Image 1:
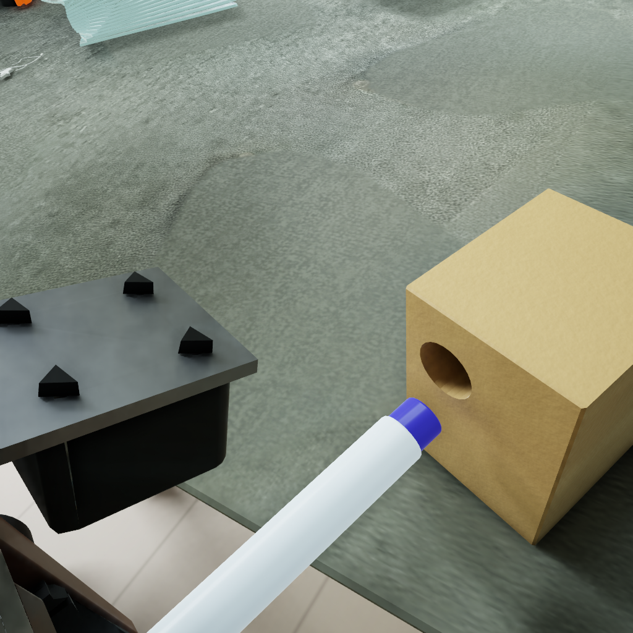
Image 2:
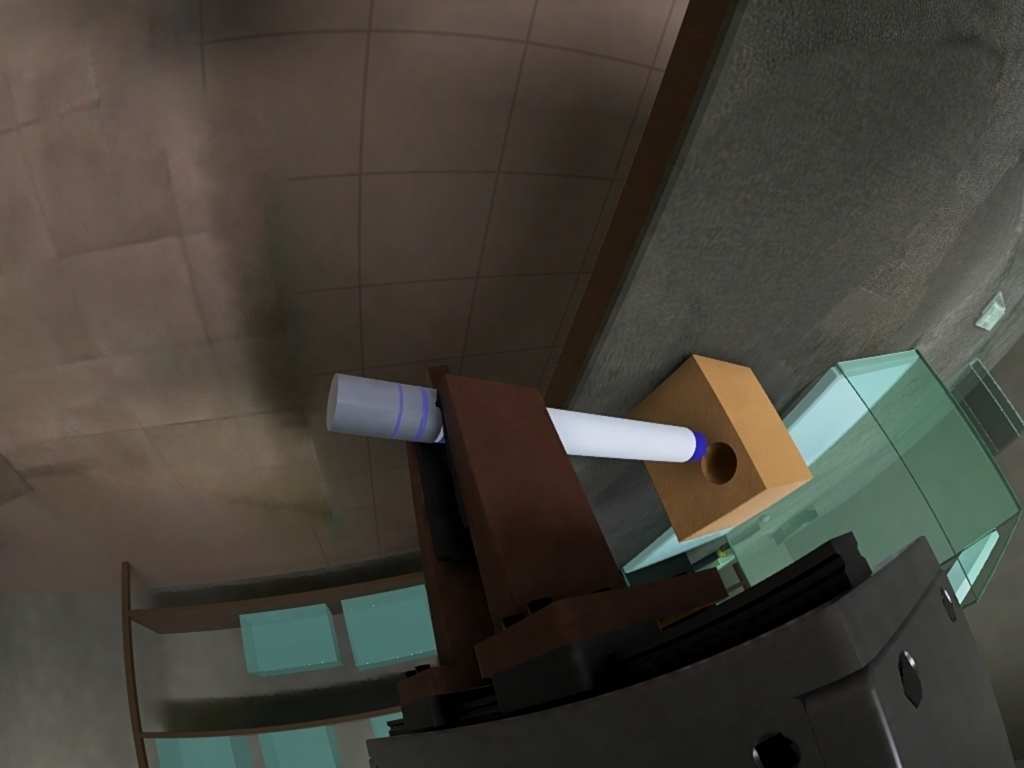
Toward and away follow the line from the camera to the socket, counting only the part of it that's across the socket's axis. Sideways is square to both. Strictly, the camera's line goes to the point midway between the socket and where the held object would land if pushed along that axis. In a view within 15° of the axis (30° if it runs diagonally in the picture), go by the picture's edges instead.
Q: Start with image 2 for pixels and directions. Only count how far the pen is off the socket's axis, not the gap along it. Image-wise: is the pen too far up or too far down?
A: Too far up

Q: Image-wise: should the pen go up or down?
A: Down

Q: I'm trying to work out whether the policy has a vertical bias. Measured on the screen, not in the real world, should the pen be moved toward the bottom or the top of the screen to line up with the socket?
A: Bottom

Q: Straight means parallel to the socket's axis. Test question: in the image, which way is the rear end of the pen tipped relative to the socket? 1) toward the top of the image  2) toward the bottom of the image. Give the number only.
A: 1

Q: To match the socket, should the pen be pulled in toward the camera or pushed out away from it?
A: Pulled in

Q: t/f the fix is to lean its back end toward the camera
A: true

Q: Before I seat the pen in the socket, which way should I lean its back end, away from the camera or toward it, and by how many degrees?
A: Toward the camera, by 4 degrees.
